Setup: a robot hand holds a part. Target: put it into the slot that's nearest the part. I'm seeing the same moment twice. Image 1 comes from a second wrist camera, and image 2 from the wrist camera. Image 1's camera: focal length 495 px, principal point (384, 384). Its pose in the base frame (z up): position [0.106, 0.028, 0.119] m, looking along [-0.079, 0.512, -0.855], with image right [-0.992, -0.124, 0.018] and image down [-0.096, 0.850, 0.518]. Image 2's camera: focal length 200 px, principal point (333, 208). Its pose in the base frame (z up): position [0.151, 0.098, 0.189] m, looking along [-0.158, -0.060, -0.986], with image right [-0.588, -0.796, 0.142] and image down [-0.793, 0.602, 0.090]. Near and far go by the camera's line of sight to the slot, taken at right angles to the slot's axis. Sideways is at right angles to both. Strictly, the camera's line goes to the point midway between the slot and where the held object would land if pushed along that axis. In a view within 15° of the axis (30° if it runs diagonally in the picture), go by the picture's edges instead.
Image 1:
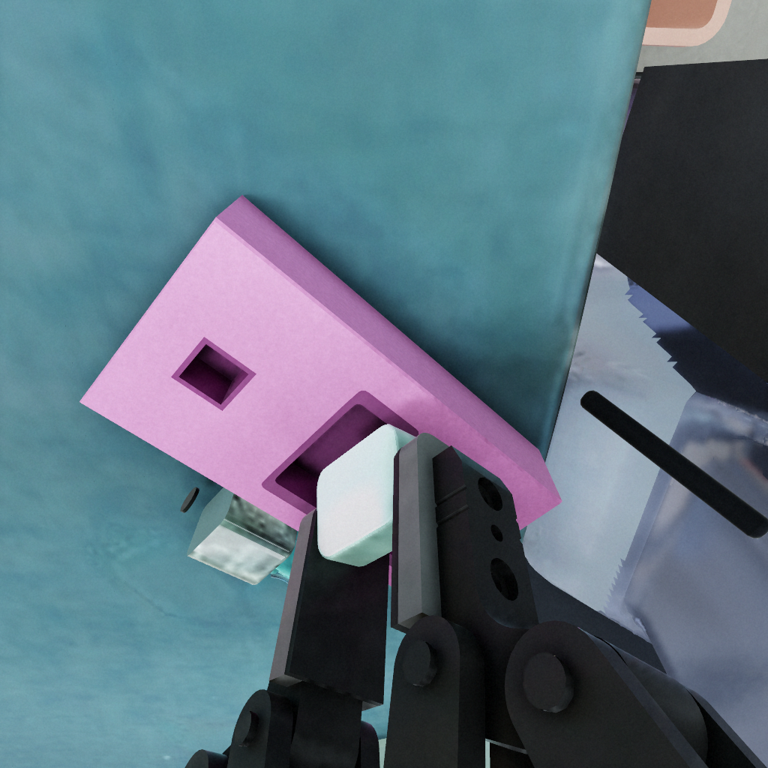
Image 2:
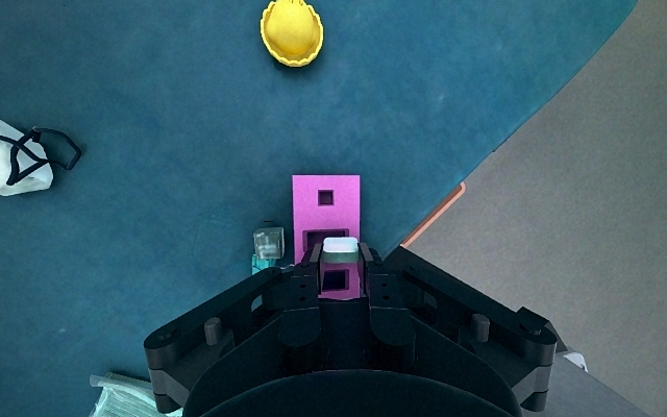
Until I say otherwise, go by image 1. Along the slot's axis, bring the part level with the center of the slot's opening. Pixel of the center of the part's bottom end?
(367, 435)
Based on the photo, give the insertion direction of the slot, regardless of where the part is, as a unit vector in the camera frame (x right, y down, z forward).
[-0.02, -0.52, 0.86]
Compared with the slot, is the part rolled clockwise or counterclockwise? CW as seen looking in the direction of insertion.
Counterclockwise
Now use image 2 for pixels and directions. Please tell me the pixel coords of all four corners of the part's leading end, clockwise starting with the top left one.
(324, 237), (356, 237), (356, 247), (325, 247)
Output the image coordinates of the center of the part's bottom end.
(340, 242)
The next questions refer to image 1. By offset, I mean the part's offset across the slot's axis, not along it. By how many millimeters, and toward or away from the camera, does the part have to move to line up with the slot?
8.2 mm away from the camera.
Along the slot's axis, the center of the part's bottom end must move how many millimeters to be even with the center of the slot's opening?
7.7 mm
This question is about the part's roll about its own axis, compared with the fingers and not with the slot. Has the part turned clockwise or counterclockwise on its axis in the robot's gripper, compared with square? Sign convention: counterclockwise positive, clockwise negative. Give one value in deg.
-0.1
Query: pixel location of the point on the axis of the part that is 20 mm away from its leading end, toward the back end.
(373, 538)
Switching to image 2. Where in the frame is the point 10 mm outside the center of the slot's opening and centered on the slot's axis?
(327, 243)
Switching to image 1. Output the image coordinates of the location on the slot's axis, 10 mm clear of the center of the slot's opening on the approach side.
(334, 487)
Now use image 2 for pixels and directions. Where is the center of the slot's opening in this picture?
(326, 240)
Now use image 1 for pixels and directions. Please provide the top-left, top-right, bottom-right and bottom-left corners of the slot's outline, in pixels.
(272, 480), (357, 401), (405, 438), (320, 510)
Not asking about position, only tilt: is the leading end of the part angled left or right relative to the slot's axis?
Left
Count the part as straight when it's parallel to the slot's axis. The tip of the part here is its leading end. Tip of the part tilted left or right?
Left
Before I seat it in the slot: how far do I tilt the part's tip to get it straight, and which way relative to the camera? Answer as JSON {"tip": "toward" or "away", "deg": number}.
{"tip": "away", "deg": 16.5}
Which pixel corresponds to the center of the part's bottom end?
(367, 455)
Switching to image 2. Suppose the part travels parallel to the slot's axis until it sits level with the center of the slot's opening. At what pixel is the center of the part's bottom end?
(338, 240)
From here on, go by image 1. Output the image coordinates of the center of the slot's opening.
(337, 459)
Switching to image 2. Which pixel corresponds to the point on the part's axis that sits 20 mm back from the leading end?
(340, 256)
